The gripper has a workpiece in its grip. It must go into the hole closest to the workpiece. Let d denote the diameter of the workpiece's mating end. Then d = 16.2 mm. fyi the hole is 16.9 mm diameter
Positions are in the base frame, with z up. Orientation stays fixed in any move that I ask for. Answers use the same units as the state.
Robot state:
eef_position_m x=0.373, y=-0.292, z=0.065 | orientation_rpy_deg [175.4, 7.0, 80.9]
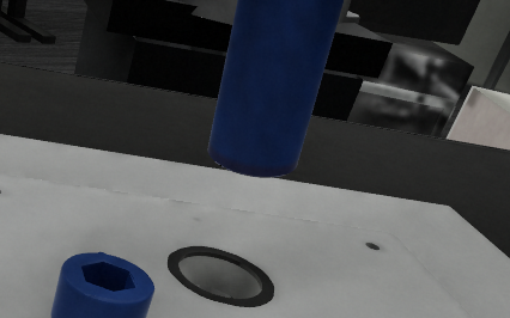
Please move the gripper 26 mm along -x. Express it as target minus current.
x=-0.026, y=0.000, z=0.000

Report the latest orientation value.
[175.4, 7.0, 80.9]

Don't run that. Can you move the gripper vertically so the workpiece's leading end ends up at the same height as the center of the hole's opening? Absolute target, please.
x=0.373, y=-0.292, z=0.040
